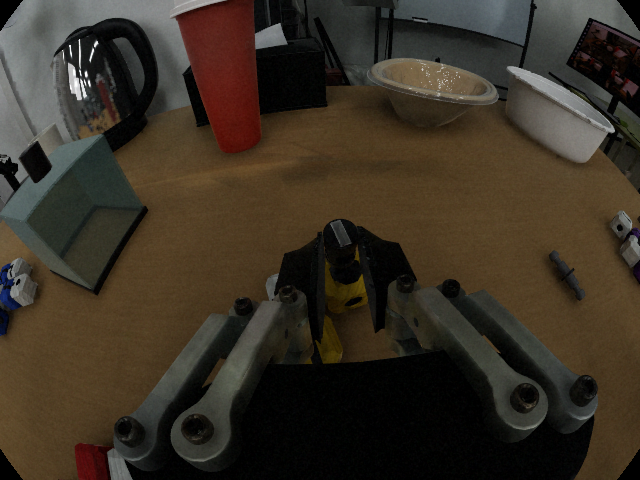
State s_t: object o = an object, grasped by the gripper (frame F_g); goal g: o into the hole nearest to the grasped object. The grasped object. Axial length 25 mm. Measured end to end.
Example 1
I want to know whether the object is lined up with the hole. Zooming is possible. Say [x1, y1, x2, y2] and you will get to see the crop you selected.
[270, 200, 380, 310]
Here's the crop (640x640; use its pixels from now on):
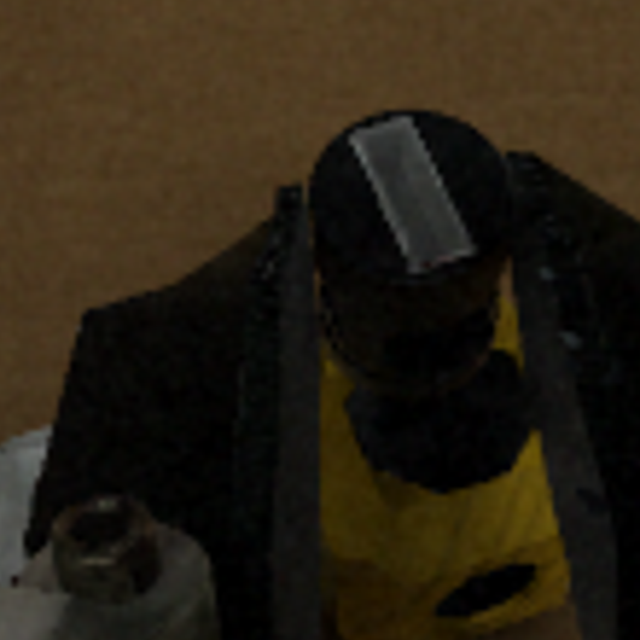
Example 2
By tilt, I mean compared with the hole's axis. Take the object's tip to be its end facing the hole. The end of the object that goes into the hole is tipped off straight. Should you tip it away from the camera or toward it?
toward
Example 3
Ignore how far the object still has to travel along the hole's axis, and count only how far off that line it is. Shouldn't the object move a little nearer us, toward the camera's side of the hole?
Yes
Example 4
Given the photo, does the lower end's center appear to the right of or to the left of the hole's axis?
left
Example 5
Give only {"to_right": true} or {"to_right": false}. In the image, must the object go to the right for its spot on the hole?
{"to_right": true}
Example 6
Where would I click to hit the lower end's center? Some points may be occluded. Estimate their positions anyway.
(408, 328)
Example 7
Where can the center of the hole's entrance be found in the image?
(442, 407)
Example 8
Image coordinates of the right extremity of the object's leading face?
(493, 332)
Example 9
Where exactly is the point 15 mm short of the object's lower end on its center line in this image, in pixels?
(409, 252)
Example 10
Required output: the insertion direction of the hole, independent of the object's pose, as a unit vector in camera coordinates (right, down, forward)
[0.04, 0.63, 0.78]
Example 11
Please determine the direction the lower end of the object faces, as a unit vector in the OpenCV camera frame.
[0.06, 0.50, 0.86]
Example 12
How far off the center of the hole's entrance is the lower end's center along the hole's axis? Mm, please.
5.7 mm
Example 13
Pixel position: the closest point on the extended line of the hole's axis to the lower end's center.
(445, 375)
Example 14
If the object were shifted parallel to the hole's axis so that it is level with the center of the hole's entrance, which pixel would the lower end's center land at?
(406, 361)
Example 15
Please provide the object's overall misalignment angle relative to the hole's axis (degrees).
9
